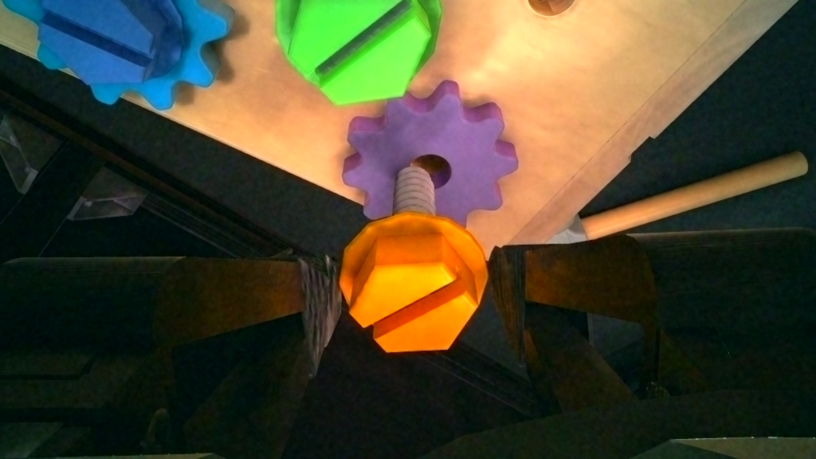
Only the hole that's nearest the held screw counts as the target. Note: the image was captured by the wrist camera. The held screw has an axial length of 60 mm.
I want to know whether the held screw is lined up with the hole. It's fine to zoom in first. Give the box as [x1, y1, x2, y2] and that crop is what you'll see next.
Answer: [340, 130, 520, 310]
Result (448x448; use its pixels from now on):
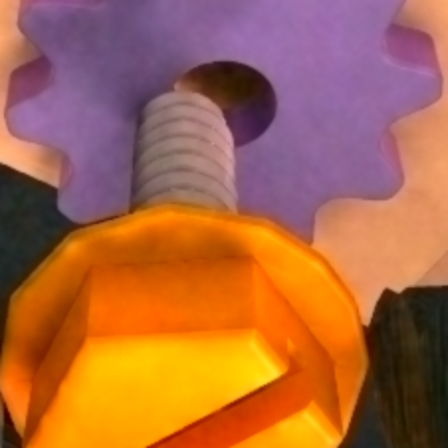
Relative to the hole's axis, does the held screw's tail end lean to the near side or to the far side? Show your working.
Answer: If it were straight, the held screw would be seen about 37° from end-on
It's seen about 27° from end-on
Its tail end leans 37 - 27 = 10° to the near side, so its leading end points to the far side
=> near side
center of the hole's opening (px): (222, 107)
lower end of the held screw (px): (180, 128)
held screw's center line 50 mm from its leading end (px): (177, 378)
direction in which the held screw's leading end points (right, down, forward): [0.01, -0.52, 0.85]
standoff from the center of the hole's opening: 4.3 mm
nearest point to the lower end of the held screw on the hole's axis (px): (223, 128)
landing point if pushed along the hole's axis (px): (180, 107)
